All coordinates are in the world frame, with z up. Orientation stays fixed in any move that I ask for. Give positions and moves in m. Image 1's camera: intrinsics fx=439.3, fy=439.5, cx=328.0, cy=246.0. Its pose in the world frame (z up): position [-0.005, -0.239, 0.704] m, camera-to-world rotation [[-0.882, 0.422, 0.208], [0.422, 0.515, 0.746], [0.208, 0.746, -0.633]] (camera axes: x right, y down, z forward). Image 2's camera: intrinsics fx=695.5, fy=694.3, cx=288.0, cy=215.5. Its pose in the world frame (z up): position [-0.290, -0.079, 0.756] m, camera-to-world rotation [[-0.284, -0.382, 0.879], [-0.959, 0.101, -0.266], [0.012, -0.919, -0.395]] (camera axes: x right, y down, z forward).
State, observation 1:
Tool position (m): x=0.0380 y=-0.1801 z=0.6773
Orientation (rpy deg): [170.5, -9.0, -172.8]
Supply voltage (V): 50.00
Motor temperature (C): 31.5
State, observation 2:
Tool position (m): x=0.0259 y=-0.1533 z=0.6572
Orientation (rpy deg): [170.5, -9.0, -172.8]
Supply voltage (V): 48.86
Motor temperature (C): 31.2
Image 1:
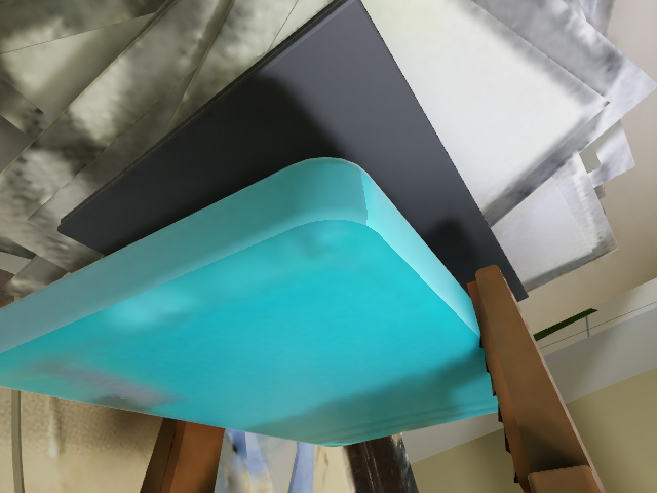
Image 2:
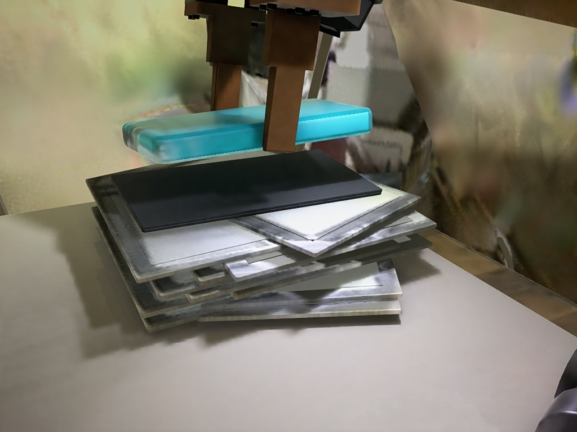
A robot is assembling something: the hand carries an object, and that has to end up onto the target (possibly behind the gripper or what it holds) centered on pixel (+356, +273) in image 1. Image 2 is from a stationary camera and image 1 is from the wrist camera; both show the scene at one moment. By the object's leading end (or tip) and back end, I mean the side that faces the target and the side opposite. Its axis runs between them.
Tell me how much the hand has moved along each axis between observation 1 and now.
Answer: x=-0.0121 y=0.0268 z=-0.0201
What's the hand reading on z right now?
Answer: 0.6572
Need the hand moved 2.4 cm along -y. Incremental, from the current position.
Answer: x=0.0000 y=-0.0240 z=0.0000
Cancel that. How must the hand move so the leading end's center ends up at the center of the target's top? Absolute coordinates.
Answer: x=0.0156 y=-0.1483 z=0.6397
